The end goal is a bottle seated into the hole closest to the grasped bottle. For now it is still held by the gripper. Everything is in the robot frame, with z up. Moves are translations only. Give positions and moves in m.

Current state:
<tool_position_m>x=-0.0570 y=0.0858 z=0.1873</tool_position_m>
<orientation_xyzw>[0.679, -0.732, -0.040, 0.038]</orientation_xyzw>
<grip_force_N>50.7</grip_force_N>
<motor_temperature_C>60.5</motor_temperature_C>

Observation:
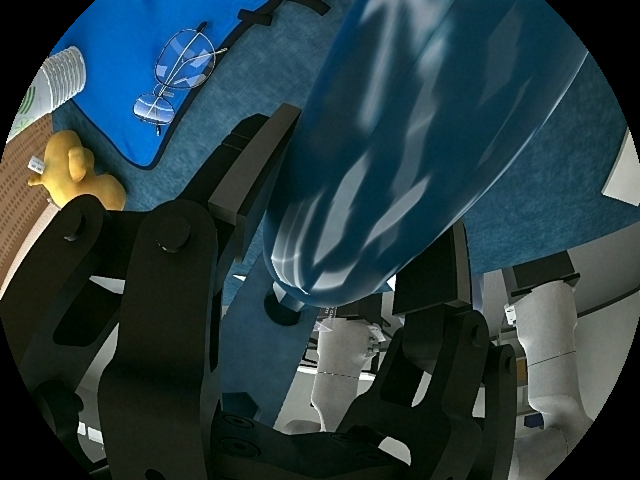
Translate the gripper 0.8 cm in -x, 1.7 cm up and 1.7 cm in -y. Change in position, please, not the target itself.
x=-0.0080 y=-0.0170 z=0.0170
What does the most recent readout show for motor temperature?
60.5 C
